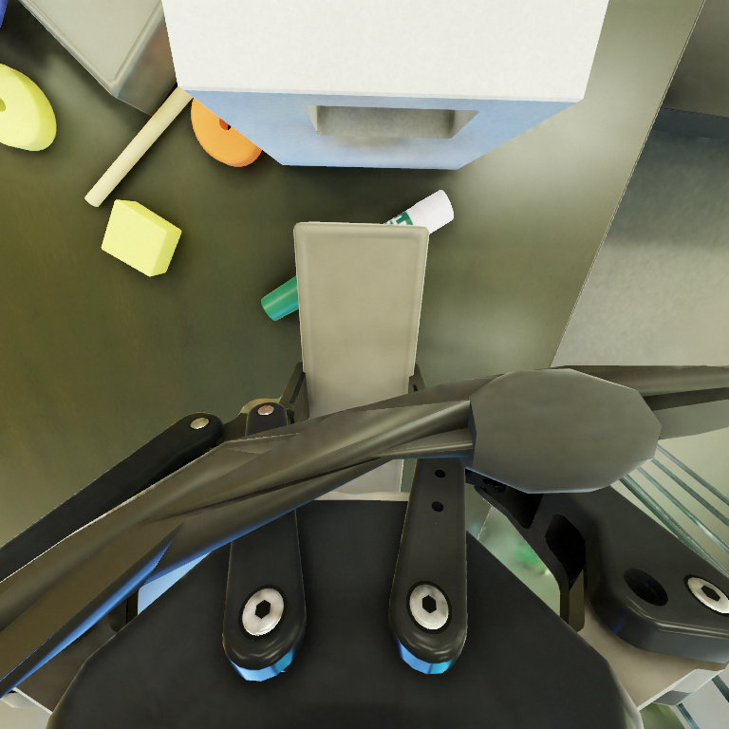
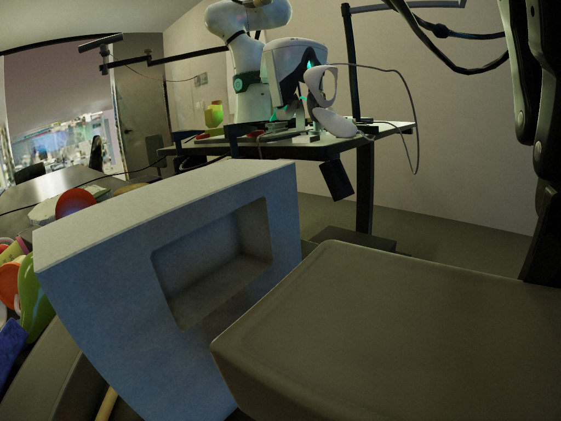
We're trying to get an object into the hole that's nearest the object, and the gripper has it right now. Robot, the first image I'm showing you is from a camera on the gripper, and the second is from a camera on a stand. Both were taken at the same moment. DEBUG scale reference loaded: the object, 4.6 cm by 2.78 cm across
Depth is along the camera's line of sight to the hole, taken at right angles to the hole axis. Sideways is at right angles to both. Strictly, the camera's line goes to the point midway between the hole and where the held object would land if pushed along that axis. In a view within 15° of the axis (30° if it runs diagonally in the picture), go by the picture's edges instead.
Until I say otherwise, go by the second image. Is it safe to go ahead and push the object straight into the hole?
No. Move the object 9.3 mm toward the top of the picture and 1.2 mm further from the camera. Then slide it straight in.
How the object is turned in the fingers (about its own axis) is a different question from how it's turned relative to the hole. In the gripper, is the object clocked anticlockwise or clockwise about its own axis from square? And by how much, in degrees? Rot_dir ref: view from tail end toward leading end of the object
Anticlockwise, 1°
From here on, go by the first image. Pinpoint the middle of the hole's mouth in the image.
(388, 124)
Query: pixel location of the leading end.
(362, 223)
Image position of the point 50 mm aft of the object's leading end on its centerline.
(359, 347)
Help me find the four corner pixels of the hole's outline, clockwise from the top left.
(303, 105), (481, 110), (450, 138), (318, 135)
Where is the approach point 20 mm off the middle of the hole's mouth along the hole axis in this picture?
(385, 196)
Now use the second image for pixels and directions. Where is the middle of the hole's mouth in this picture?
(224, 260)
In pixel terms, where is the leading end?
(283, 320)
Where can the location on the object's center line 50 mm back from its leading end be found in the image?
(477, 384)
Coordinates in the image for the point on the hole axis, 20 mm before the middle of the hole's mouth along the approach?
(272, 279)
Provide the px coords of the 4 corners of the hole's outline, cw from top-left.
(148, 253), (265, 195), (273, 263), (181, 334)
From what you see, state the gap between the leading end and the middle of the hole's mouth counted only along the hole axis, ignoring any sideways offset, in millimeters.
28.6 mm
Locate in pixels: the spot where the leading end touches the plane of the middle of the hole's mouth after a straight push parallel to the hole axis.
(211, 285)
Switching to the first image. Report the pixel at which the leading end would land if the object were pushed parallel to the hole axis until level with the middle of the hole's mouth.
(363, 128)
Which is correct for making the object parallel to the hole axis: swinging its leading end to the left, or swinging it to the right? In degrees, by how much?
Left, 1°
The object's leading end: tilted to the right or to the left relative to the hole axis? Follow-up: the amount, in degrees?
Right, 1°
